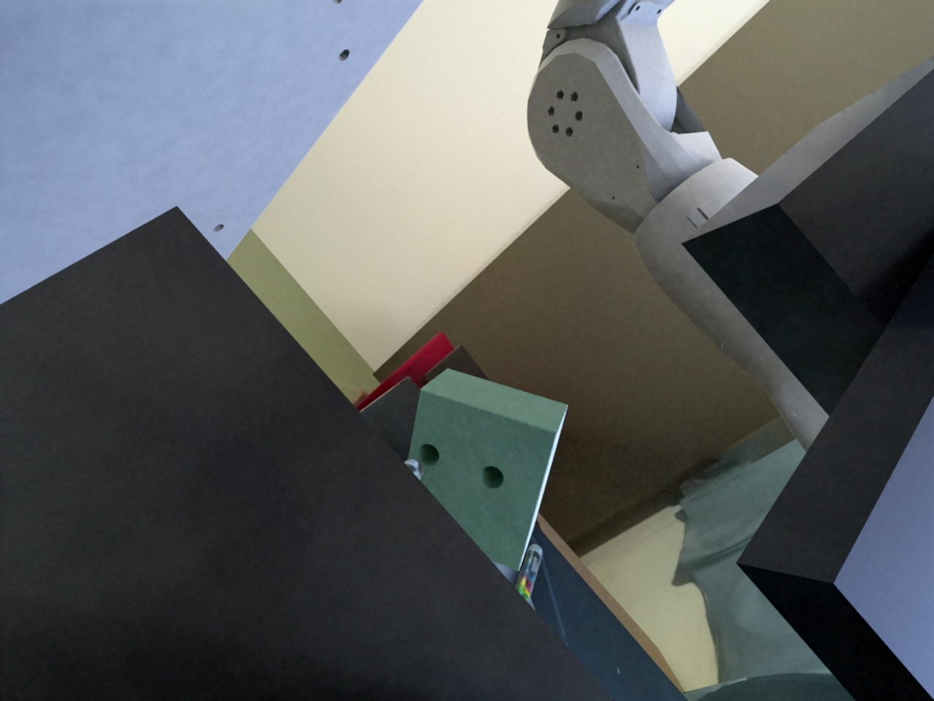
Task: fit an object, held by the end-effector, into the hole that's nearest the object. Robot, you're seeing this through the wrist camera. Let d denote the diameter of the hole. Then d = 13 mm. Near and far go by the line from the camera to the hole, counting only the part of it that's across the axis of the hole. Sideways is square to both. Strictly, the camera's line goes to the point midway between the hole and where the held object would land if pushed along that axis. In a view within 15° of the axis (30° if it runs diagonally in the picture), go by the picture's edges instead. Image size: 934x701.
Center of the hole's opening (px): x=428, y=454
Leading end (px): x=412, y=469
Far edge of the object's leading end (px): x=405, y=477
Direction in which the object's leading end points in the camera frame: [0.08, -0.10, 0.99]
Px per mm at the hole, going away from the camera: 1.6
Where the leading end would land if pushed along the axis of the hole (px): x=434, y=445
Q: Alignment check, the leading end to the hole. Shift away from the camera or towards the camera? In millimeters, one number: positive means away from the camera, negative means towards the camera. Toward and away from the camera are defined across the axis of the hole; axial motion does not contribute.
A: 7
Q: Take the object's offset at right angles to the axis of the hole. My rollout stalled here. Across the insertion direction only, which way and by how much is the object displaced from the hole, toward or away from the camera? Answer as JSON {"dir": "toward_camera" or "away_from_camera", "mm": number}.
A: {"dir": "toward_camera", "mm": 7}
